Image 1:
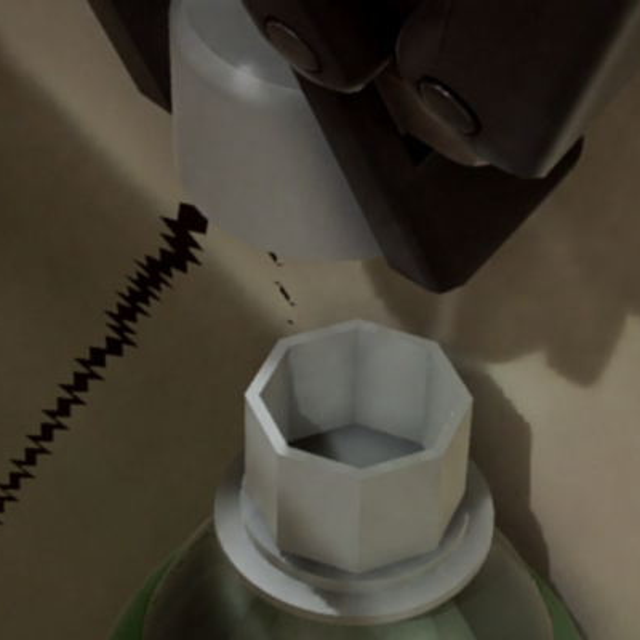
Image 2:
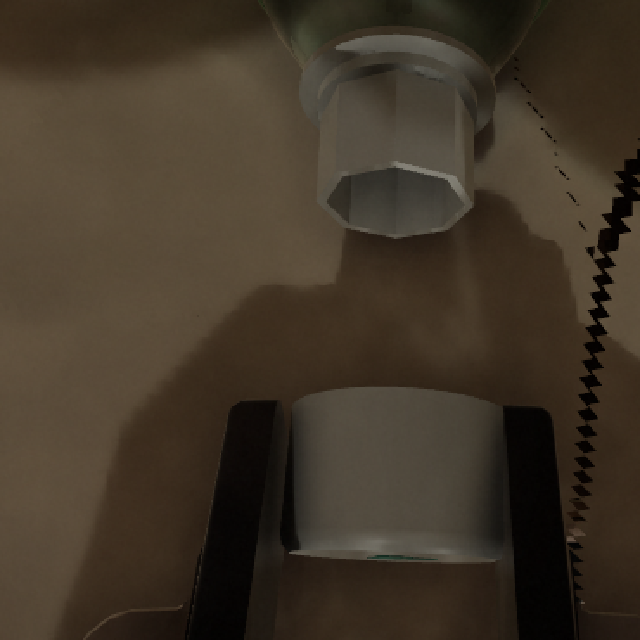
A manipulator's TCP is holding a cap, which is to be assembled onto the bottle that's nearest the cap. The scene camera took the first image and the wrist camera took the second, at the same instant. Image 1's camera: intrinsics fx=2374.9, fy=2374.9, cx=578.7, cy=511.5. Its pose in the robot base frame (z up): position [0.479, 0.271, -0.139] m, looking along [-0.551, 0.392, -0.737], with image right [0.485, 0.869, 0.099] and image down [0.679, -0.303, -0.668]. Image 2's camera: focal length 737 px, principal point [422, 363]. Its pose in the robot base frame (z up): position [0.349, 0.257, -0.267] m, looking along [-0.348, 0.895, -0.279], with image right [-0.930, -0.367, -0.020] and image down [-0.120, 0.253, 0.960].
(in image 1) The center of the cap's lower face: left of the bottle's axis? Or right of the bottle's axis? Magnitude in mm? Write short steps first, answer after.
Leading end at [329, 155], bottle at [360, 396]
Gap along the axis ≈ 34.7 mm
Pushed straight on, it lands at [322, 404]
Its miss has a component of 37.5 px left
Scale that way ≈ 9.24 px/mm
Offset = 37.5 / 9.24 = 4.1 mm
=> Left, 4.1 mm
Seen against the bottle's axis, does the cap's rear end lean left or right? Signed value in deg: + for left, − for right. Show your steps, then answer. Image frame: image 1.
Leading end at [329, 155]
10 mm back along its center line: [331, 74]
If it were straight, that would be at [331, 72]
The difference has a component of 0.0 px right
At about 10.64 px/mm, that's 0.0 / 10.64 = 0.0 mm
Its rear end leans asin(0.0 / 10) = 0° that way
=> 0
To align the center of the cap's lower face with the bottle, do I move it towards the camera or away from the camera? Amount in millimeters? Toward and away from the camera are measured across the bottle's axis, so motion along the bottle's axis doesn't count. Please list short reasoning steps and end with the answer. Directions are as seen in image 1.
Image 1: leading end at [329, 155], bottle at [360, 396]
Image 2: leading end at [400, 416], bottle at [394, 204]
Let g be the gap along the axis, d the offset away from image 1's camera, and s the offset to the right in image 1
s ≈ -4.1 mm
In image 1 it looks 23.3 mm out along the axis: 0.7 g + 0.71 d + 0.01 s = 23.3
In image 2 it looks 1.8 mm across the axis (right is positive): 0.7 d - 0.71 s = 1.8
Solving: g = 35.0 mm, d = -1.6 mm
=> Away, 1.6 mm
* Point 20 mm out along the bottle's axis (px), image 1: [366, 259]
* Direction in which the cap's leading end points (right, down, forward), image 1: [-0.10, 0.65, 0.75]
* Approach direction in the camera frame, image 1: [-0.10, 0.67, 0.74]
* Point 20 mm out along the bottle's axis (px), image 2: [390, 324]
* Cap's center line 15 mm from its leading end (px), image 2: [395, 526]
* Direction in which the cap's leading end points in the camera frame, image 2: [0.04, -0.95, 0.30]
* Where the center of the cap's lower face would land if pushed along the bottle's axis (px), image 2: [407, 192]
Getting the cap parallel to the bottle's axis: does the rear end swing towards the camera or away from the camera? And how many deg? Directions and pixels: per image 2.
Away, 1°
